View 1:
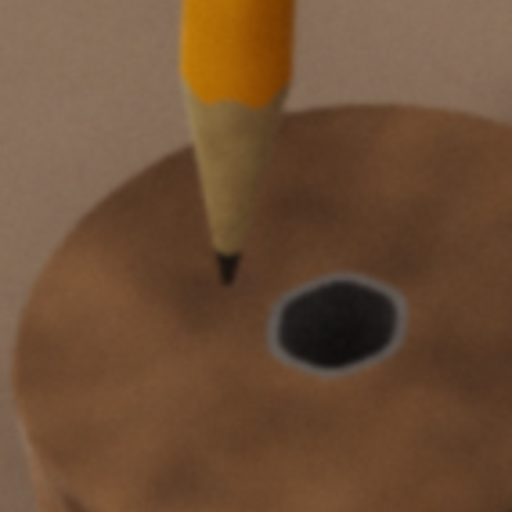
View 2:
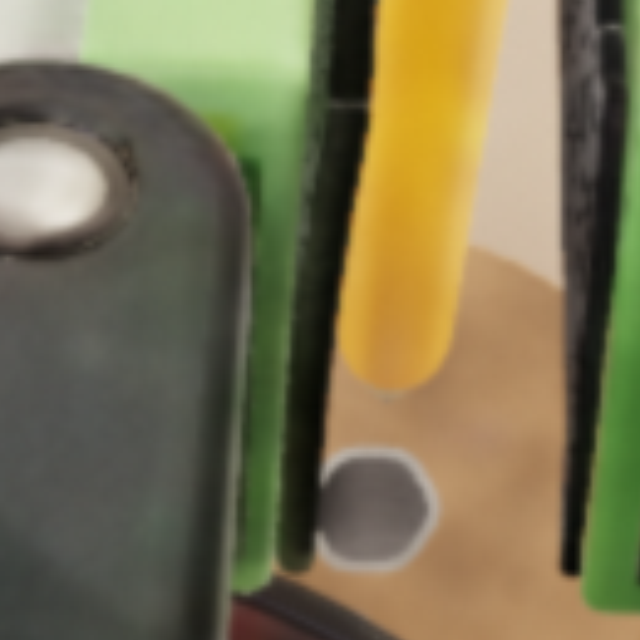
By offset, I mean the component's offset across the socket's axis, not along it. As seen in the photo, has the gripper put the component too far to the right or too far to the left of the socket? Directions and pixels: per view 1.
It has put it too far to the left.

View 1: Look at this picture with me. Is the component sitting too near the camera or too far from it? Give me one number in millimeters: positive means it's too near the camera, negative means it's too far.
-2.4 mm

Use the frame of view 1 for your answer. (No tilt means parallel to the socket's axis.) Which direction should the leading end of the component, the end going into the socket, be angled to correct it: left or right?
right

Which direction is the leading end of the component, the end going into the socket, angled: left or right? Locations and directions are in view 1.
left

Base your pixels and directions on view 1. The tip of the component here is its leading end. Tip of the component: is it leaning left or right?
Left.
